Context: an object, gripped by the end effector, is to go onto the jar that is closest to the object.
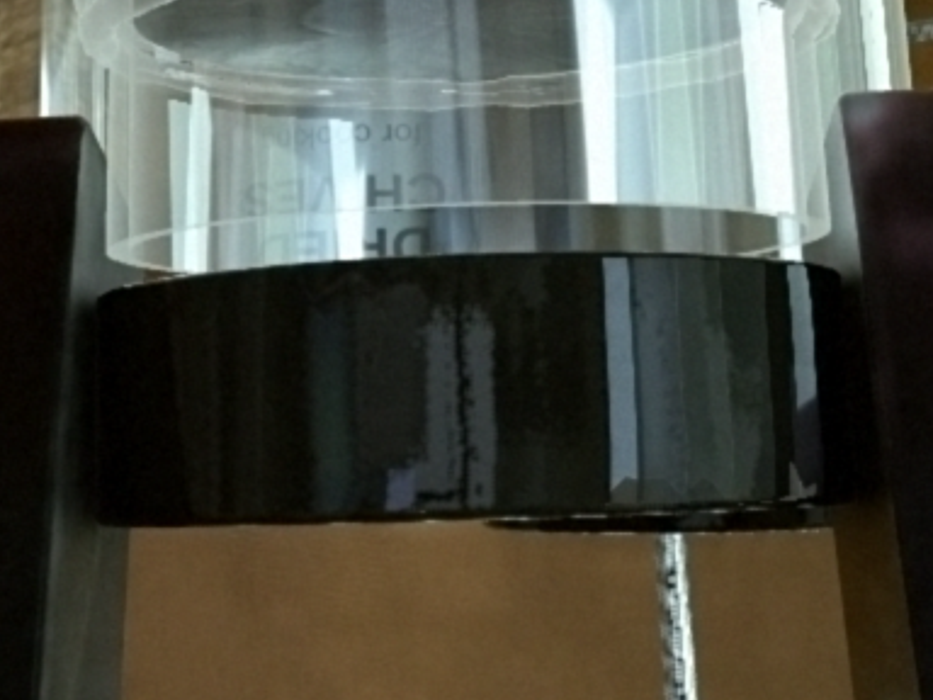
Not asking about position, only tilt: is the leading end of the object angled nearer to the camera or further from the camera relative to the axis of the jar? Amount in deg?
0°

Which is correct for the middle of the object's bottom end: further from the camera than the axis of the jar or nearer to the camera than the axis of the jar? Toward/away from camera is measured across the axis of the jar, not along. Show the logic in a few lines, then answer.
Leading end at (467, 292), jar at (466, 247)
Gap along the axis ≈ 1.8 mm
Pushed straight on, it lands at (466, 261)
Its miss has a component of 14.6 px further from the camera
Scale that way ≈ 1.72 px/mm
Offset = 14.6 / 1.72 = 8.5 mm
Answer: further

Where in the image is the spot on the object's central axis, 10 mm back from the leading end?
(474, 467)

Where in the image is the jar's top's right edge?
(828, 235)

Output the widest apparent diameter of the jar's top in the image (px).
725

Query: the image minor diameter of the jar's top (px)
77

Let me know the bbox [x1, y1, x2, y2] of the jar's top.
[105, 200, 830, 280]

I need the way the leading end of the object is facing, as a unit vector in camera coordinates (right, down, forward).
[-0.03, -0.95, 0.30]
